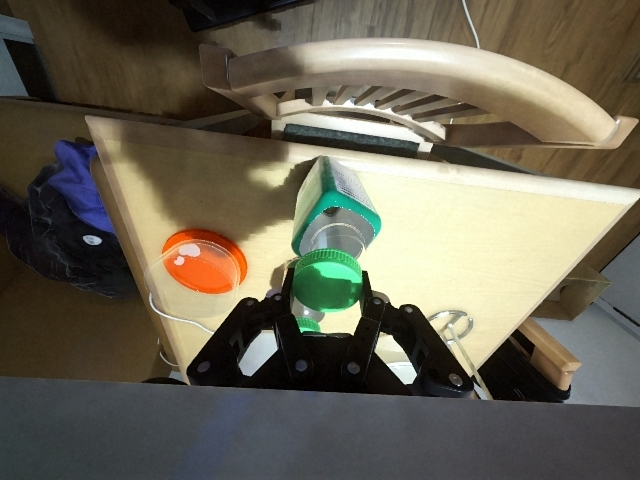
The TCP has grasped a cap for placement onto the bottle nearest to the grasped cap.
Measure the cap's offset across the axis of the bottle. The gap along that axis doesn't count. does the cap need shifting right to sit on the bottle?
yes
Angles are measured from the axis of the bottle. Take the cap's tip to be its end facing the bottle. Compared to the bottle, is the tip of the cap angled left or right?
Right.
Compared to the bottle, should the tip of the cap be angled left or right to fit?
Left.
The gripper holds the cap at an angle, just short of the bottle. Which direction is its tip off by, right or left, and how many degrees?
Right, 5 degrees
